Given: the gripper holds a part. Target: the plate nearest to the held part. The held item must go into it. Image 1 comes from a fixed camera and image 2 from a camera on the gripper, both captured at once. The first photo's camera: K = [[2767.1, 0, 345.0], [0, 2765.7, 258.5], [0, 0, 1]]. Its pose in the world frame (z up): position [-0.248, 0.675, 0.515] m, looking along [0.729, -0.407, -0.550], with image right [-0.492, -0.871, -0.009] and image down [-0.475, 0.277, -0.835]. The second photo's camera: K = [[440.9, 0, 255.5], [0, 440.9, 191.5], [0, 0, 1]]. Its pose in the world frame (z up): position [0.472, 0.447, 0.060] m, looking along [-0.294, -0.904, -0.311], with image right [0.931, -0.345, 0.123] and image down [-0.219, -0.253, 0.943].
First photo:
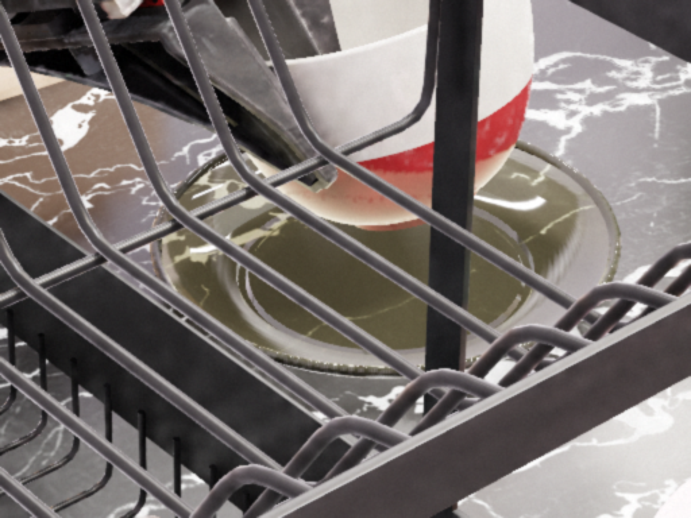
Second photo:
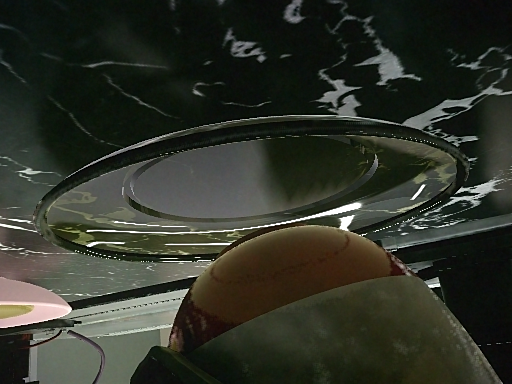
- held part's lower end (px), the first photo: (414, 200)
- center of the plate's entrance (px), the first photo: (385, 233)
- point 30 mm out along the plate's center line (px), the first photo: (385, 155)
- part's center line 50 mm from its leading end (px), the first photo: (375, 62)
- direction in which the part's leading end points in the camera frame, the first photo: [0.26, 0.89, 0.38]
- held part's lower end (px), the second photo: (264, 252)
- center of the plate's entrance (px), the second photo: (256, 222)
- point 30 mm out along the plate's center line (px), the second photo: (266, 300)
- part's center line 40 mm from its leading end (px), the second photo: (301, 349)
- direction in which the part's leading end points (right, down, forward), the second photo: [-0.32, -0.80, 0.50]
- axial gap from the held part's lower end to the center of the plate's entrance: 10.5 mm
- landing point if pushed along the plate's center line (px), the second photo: (261, 227)
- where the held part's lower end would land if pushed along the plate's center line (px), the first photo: (413, 227)

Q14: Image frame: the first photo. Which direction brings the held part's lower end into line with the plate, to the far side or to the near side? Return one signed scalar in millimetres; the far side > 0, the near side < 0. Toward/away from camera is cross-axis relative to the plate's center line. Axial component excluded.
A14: -3.8

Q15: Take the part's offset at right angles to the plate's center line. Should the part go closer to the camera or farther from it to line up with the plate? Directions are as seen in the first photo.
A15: Closer

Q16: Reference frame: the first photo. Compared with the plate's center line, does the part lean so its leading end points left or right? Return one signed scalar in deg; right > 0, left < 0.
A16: 15

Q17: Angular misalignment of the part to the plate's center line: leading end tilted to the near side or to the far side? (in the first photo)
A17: near side

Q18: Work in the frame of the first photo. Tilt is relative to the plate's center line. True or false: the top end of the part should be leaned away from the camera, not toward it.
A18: False
